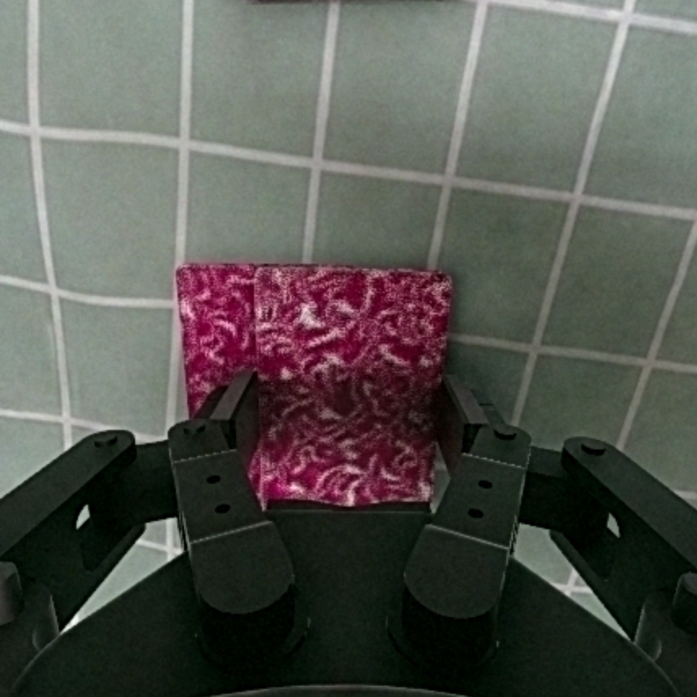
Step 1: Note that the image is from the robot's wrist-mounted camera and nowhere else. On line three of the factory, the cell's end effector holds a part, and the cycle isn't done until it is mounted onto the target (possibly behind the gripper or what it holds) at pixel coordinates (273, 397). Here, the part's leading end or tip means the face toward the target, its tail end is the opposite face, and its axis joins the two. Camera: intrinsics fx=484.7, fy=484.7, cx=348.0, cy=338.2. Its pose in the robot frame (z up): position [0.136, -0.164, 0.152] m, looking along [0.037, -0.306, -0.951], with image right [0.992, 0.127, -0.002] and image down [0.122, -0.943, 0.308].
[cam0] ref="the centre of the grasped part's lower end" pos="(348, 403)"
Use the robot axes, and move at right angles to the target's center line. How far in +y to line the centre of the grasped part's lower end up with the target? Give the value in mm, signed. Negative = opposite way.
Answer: -3.0

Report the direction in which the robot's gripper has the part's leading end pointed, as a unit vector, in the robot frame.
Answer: [0.00, -0.02, -1.00]

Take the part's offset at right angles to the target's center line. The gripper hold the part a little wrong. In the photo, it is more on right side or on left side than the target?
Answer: Right side

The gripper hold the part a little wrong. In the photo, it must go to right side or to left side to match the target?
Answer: Left side

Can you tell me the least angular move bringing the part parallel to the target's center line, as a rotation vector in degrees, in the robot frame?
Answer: [1, 0, 0]

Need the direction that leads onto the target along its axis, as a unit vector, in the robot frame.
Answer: [0.00, 0.00, -1.00]

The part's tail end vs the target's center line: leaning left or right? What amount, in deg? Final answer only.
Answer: 0°

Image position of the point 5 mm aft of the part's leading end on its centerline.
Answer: (348, 409)

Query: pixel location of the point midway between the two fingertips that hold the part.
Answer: (349, 402)

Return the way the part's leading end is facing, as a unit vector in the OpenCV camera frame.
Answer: [0.00, -0.29, 0.96]

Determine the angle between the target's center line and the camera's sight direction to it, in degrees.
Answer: 26°

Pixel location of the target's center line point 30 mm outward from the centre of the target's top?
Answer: (257, 444)

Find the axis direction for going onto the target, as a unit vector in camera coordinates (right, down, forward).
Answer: [0.00, -0.31, 0.95]

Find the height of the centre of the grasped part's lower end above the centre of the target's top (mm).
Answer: 3.6 mm

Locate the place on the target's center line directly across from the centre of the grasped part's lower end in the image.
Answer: (272, 402)

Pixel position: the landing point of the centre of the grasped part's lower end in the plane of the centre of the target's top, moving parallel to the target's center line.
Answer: (348, 398)

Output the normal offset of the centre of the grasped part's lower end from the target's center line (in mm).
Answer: 25.0 mm
